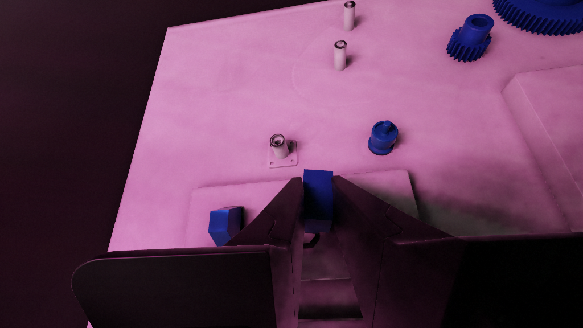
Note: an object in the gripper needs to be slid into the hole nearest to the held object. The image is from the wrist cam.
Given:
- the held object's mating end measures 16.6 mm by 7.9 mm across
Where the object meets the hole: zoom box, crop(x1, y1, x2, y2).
crop(270, 160, 370, 260)
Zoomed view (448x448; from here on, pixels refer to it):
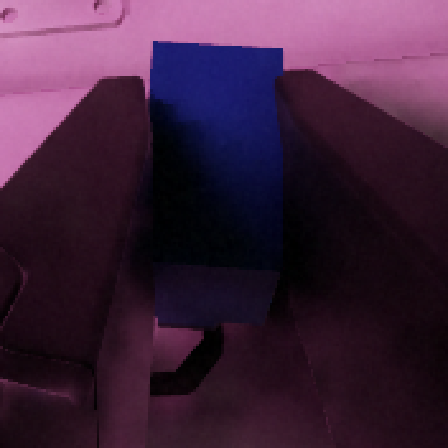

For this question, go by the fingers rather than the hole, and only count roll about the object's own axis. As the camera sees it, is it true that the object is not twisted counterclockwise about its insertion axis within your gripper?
Yes

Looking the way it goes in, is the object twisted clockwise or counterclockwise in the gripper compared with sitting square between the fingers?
It's twisted clockwise in the gripper.

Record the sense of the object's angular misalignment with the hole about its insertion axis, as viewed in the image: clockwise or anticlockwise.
clockwise

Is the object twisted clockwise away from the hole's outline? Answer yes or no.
Yes

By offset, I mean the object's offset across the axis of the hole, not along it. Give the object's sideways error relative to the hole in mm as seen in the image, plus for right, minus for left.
+5.1 mm

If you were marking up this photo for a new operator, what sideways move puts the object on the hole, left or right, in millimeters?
Left, 5.1 mm

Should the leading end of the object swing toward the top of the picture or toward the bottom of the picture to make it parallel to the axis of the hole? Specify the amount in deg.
4.7° up

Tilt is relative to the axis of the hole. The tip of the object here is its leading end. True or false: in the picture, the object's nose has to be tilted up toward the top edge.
True

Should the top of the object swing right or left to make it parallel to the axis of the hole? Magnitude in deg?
7.0° left

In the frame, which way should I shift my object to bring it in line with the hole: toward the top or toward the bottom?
bottom

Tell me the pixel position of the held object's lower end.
(198, 252)

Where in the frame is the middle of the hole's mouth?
(154, 286)

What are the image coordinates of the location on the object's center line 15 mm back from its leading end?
(206, 199)

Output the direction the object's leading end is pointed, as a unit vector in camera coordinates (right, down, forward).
[0.02, 0.51, 0.86]

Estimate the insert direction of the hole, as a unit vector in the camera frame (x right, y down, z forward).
[0.15, 0.44, 0.89]

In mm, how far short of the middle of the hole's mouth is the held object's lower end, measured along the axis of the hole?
Unclear from nearly end-on: about 0 to 12 mm. A side view would help.

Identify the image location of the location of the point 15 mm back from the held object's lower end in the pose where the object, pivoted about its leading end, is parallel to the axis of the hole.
(187, 212)

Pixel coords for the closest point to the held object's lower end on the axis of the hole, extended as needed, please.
(151, 278)

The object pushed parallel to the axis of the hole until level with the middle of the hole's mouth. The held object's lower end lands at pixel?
(200, 261)
